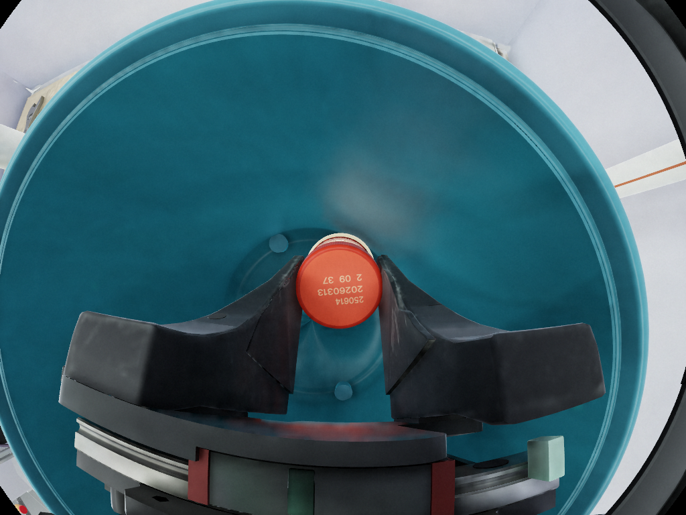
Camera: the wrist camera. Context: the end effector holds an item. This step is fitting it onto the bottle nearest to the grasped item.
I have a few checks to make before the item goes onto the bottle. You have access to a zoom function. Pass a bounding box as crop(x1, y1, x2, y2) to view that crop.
crop(260, 180, 430, 350)
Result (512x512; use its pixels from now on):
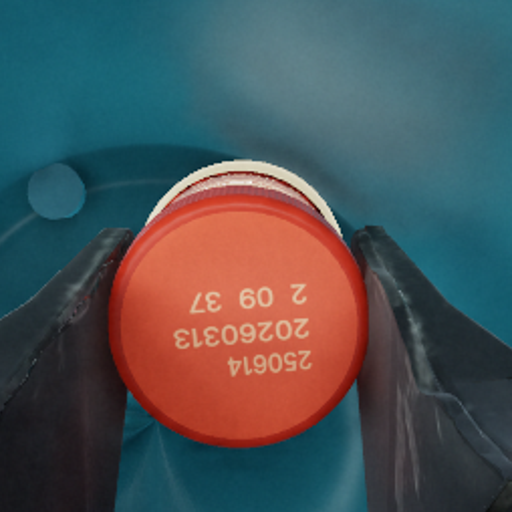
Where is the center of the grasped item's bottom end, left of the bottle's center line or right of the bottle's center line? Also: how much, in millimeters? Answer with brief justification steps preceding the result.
Leading end at [238, 309], bottle at [240, 270]
Gap along the axis ≈ 26.0 mm
Pushed straight on, it lands at [239, 302]
Its miss has a component of 0.3 px left
Scale that way ≈ 5.27 px/mm
Offset = 0.3 / 5.27 = 0.1 mm
Answer: left, 0.1 mm
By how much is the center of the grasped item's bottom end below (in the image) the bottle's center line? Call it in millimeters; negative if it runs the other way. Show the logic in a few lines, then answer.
Leading end at [238, 309], bottle at [240, 270]
Gap along the axis ≈ 26.0 mm
Pushed straight on, it lands at [239, 302]
Its miss has a component of 31.8 px down in the image
Scale that way ≈ 5.26 px/mm
Offset = 31.8 / 5.26 = 6.0 mm
Answer: +6.0
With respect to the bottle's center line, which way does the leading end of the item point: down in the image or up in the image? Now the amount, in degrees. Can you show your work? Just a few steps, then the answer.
Leading end at [238, 309]
10 mm back along its center line: [239, 326]
If it were straight, that would be at [238, 312]
The difference has a component of 13.8 px down in the image
At about 6.74 px/mm, that's 13.8 / 6.74 = 2.0 mm
Its tail end leans asin(2.0 / 10) = 12° that way, so its leading end points up in the image
Answer: up, 12°
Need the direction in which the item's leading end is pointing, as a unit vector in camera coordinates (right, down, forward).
[-0.02, -0.17, 0.99]
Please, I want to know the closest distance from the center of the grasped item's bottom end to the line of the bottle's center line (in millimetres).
6.0 mm
